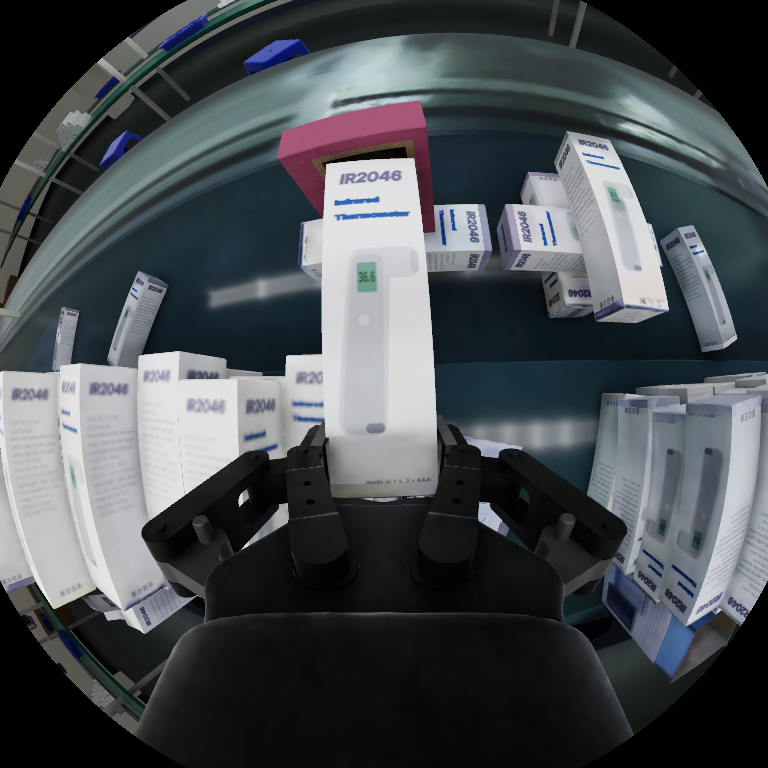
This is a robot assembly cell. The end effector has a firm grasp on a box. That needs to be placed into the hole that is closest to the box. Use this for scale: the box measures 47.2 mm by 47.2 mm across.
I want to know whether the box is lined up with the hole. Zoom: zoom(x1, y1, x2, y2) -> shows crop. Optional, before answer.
zoom(140, 0, 600, 460)
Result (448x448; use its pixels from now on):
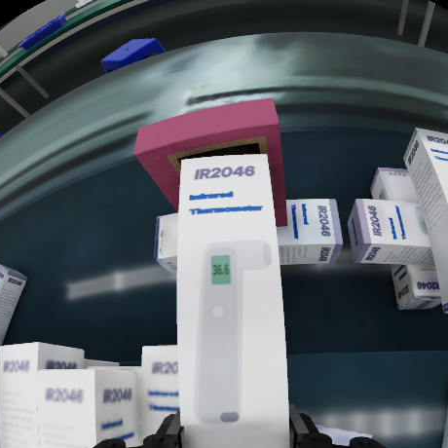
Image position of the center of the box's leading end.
[226, 179]
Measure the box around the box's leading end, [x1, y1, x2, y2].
[181, 153, 266, 203]
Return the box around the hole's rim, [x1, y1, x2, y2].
[176, 142, 267, 200]
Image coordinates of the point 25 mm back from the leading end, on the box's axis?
[227, 210]
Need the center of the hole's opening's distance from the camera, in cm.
19.9 cm
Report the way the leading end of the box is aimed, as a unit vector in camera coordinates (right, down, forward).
[-0.04, -1.00, 0.03]
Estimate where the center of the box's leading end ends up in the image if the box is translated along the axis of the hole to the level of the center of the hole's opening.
[225, 172]
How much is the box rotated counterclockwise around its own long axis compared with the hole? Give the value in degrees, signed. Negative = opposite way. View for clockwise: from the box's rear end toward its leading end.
-9
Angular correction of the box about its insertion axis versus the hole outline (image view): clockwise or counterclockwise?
counterclockwise
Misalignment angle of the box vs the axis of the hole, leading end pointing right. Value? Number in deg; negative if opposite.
1
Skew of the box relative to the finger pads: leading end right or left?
left
